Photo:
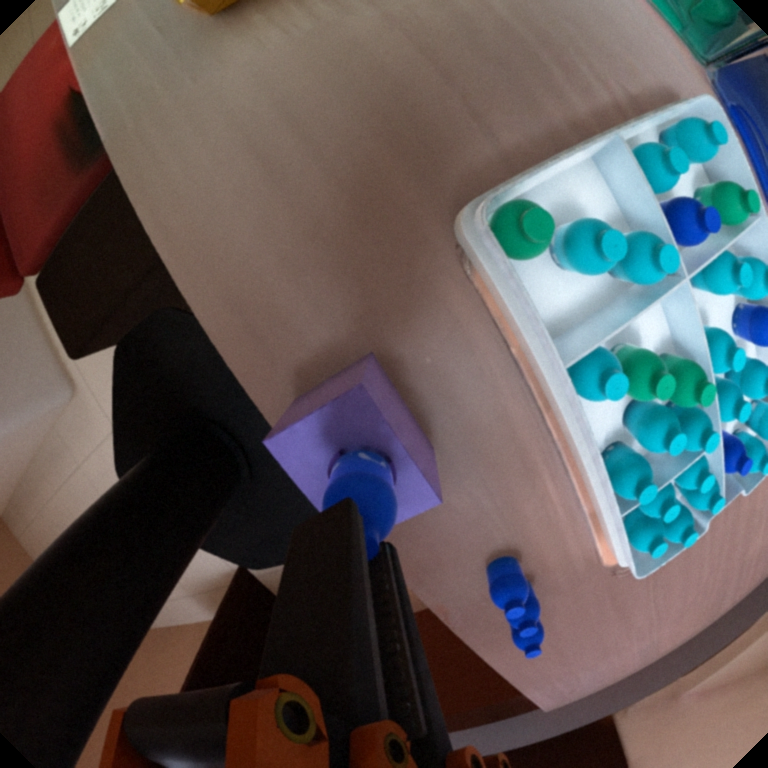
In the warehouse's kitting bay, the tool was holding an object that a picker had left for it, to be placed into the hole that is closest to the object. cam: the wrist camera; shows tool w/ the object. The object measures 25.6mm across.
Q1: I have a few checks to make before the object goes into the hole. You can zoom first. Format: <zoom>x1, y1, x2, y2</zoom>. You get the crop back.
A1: <zoom>280, 400, 430, 550</zoom>
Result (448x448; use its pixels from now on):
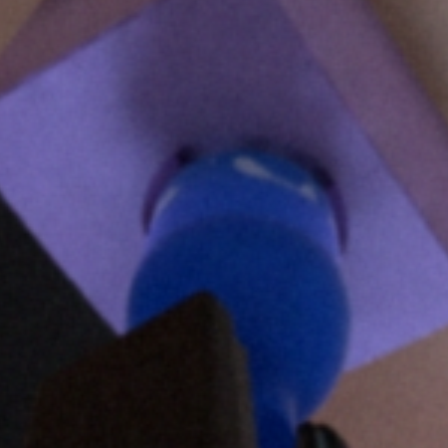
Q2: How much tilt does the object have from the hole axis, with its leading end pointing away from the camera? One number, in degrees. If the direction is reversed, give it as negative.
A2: 2
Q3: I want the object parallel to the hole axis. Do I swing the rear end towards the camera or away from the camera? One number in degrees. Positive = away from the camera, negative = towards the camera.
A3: 2
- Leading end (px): (244,226)
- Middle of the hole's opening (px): (244,224)
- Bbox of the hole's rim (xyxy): [142, 133, 348, 306]
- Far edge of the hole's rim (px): (229,305)
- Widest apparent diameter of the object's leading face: 181 px
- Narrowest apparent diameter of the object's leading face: 151 px
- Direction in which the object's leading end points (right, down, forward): [-0.02, -0.30, 0.95]
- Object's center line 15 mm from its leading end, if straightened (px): (232,294)
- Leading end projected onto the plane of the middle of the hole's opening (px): (245,223)
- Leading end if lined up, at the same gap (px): (243,228)
